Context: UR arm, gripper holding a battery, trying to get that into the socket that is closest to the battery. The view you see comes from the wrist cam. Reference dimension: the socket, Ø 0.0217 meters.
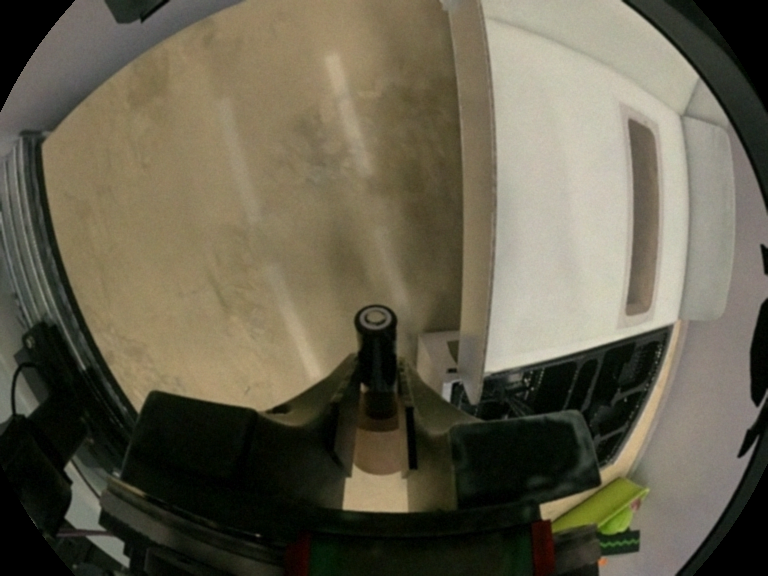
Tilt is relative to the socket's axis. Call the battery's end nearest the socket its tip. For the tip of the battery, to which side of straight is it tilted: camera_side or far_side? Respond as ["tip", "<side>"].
["tip", "far_side"]
